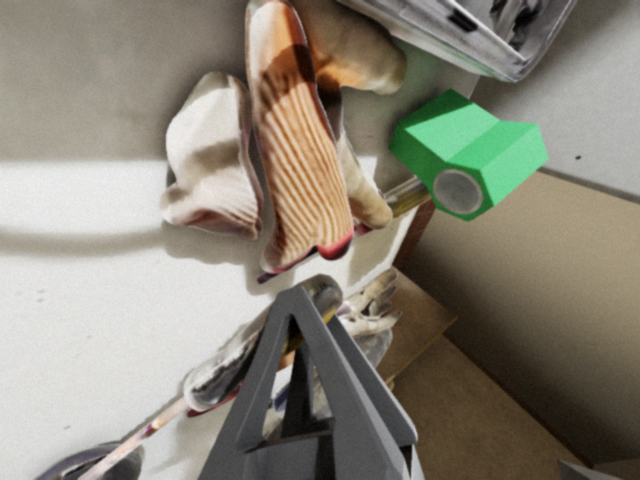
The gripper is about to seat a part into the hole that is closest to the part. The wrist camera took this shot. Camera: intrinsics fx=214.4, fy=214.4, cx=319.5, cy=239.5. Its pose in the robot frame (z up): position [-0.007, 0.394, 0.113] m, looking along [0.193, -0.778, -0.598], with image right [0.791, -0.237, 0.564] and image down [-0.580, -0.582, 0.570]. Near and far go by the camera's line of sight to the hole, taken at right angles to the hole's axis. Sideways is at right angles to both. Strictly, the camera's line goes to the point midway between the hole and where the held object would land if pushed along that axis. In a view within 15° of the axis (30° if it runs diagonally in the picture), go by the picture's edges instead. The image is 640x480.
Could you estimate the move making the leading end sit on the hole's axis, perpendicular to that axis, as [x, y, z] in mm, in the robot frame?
[0.0, -2.4, 0.9]

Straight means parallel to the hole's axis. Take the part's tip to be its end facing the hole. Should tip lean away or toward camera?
away

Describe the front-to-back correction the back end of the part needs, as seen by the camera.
Leaning toward the camera

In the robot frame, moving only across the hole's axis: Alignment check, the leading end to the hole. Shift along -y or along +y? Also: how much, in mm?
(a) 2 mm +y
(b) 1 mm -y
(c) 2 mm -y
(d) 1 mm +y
c

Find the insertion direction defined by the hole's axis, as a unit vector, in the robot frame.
[1.00, 0.00, 0.00]

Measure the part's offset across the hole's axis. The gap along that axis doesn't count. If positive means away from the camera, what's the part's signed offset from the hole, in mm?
-2 mm

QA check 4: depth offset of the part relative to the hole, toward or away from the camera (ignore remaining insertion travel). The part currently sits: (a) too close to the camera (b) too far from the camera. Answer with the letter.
a

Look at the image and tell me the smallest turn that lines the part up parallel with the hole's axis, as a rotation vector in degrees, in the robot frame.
[0, 6, -10]

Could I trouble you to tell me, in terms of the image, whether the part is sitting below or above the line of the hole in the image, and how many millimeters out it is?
Above, 2 mm

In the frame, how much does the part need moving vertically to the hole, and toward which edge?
2 mm, toward the bottom edge
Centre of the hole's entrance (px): (455, 192)
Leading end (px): (337, 282)
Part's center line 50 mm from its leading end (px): (268, 336)
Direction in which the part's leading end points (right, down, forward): [0.79, -0.61, 0.00]

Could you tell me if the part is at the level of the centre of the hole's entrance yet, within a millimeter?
No
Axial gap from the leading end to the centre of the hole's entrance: 100 mm
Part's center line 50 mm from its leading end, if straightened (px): (263, 341)
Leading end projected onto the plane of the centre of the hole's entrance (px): (454, 189)
